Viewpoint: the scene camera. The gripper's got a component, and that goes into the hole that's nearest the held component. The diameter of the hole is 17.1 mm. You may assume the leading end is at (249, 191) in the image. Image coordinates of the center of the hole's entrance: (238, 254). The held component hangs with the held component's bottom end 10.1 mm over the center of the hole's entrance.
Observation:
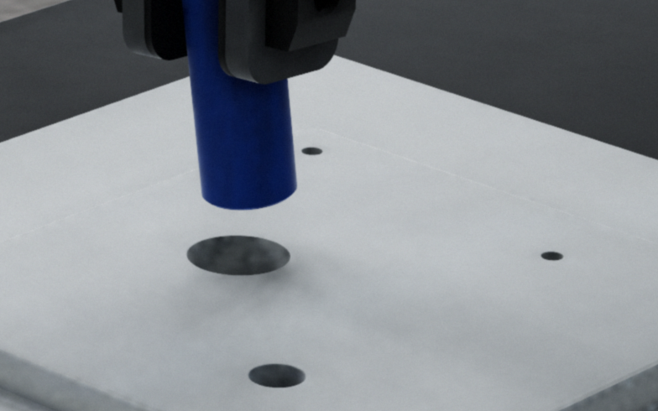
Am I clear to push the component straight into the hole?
Not yet. Swing the component's rear end 6° to the right, pivoting on its leading end. Move the component 1.6 mm to the left and 3.2 mm toward the viewer. Then slide it straight in.
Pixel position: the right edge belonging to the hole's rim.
(290, 255)
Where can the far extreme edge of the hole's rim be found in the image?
(239, 235)
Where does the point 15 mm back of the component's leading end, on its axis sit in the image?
(241, 109)
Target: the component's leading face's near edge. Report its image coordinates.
(249, 211)
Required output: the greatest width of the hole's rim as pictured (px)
102
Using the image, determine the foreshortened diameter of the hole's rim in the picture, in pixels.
39
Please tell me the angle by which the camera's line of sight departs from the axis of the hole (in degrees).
67
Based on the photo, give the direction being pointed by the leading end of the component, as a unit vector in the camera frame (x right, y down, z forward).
[0.09, 0.91, 0.42]
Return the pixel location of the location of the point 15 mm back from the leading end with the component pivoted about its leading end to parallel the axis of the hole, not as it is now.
(251, 108)
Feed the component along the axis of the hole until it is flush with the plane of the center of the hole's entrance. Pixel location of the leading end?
(248, 247)
